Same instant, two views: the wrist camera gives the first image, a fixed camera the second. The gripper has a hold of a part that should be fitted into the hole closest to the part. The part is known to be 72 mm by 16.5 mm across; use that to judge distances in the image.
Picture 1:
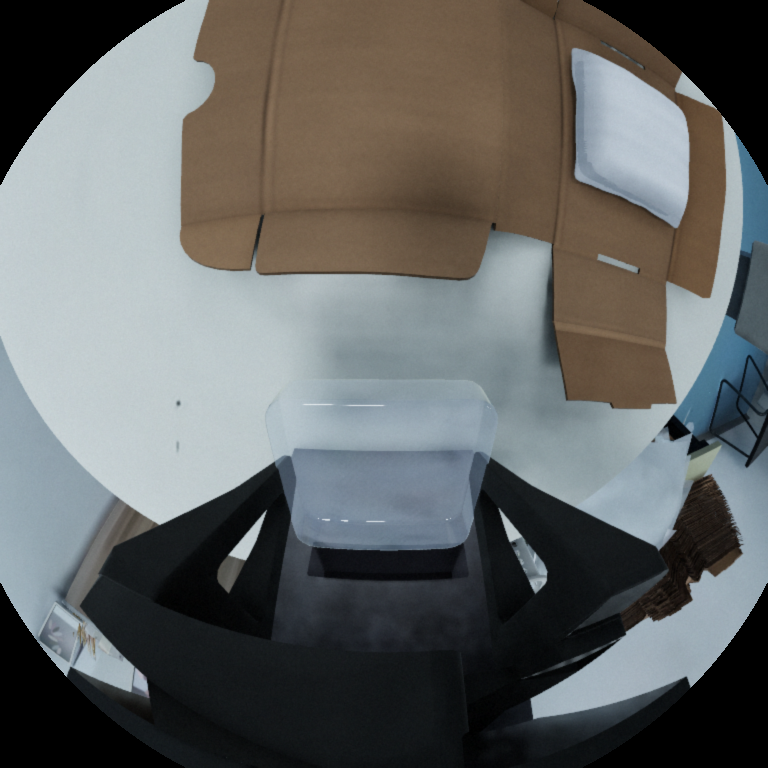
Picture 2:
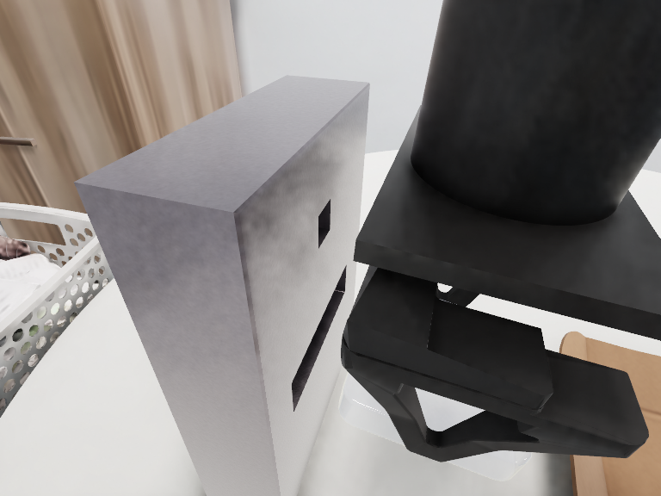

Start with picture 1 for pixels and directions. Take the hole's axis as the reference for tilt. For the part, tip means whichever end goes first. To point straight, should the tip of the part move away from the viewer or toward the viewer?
away

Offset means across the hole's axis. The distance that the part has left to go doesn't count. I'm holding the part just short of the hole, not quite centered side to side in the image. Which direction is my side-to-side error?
Leftward.

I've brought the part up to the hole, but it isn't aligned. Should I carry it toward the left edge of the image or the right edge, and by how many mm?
The right edge, 2.7 mm

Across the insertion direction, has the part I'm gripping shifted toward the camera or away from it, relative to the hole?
It has shifted away from the camera.
